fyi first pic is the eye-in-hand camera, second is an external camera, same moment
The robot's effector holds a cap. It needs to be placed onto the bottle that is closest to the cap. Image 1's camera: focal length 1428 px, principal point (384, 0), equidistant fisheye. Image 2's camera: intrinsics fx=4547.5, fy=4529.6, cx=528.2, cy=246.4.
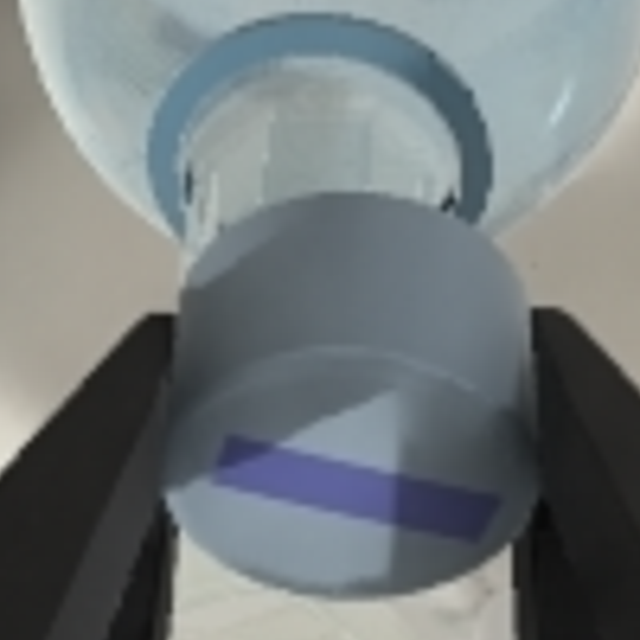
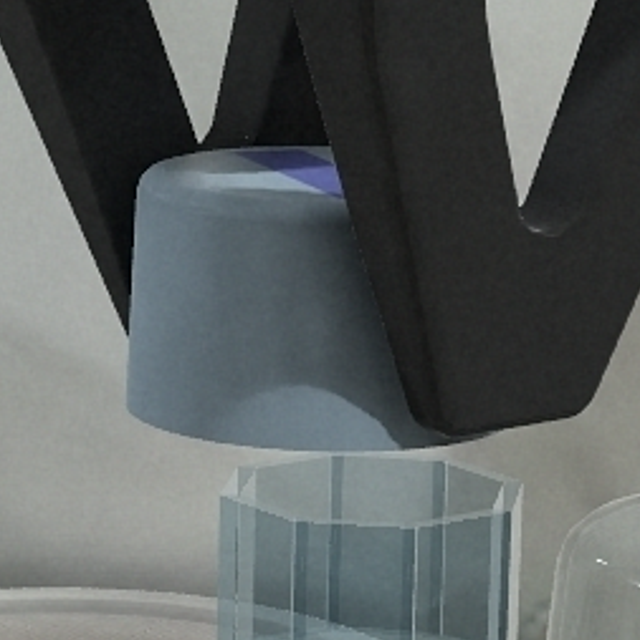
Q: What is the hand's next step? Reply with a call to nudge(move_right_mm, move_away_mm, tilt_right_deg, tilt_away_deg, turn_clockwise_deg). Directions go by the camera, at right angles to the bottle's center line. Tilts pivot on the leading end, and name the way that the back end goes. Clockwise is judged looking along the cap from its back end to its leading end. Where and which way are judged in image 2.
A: nudge(3.9, -2.0, 0, -1, 0)
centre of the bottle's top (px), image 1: (307, 301)
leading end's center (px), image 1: (353, 332)
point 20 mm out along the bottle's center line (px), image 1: (291, 476)
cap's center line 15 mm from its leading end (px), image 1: (349, 471)
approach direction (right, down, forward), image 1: [0.02, -0.48, 0.88]
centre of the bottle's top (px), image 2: (372, 488)
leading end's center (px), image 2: (321, 408)
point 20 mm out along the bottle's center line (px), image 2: (380, 219)
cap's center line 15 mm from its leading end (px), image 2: (328, 206)
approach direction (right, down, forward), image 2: [-0.03, 0.98, 0.20]
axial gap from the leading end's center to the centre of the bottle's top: 5.4 mm
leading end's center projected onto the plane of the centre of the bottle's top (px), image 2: (320, 479)
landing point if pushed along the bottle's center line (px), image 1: (355, 288)
